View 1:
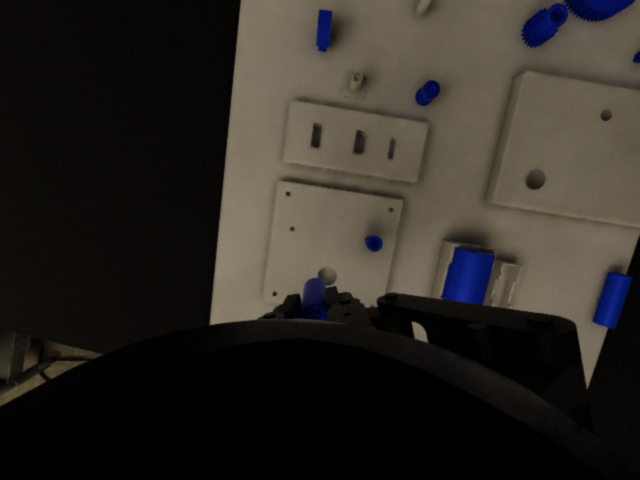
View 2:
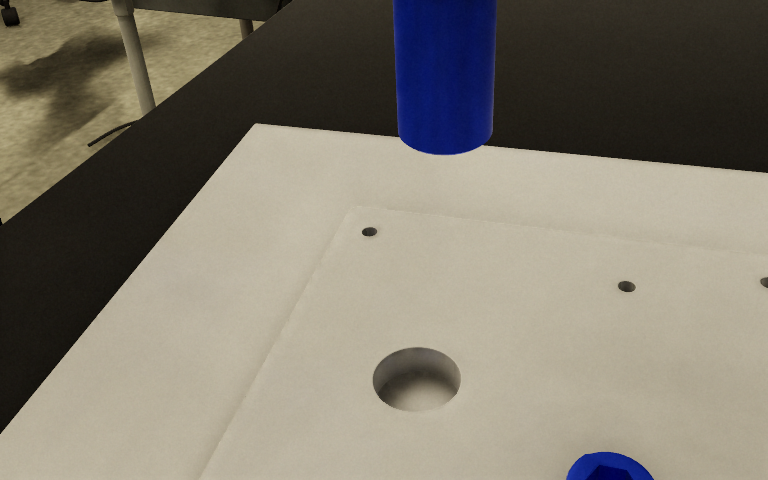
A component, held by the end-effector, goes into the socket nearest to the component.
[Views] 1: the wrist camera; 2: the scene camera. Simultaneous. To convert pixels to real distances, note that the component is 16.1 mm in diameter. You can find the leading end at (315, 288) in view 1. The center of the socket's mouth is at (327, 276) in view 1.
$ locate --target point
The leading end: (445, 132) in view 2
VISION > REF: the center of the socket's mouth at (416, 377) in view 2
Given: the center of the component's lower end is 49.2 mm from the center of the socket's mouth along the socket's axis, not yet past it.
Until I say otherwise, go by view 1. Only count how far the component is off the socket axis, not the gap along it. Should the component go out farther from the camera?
Yes
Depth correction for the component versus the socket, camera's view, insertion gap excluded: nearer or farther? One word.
farther
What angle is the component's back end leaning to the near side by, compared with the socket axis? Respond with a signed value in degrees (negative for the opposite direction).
0.7
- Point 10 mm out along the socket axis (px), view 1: (327, 279)
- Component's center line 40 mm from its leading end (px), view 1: (315, 312)
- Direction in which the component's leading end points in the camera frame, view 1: [-0.02, -0.14, 0.99]
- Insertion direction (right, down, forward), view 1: [-0.01, -0.15, 0.99]
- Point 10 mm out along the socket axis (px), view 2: (414, 340)
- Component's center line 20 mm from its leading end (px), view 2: (444, 21)
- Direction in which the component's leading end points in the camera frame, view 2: [0.05, 0.80, 0.60]
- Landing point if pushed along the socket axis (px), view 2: (448, 341)
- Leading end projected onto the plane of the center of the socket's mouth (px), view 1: (315, 270)
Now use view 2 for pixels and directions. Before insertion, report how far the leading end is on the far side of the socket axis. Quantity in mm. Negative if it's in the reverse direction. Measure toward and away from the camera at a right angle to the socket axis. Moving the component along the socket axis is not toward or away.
10.1
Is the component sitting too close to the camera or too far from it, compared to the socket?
Too far
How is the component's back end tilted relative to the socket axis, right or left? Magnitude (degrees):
Right, 0.7°
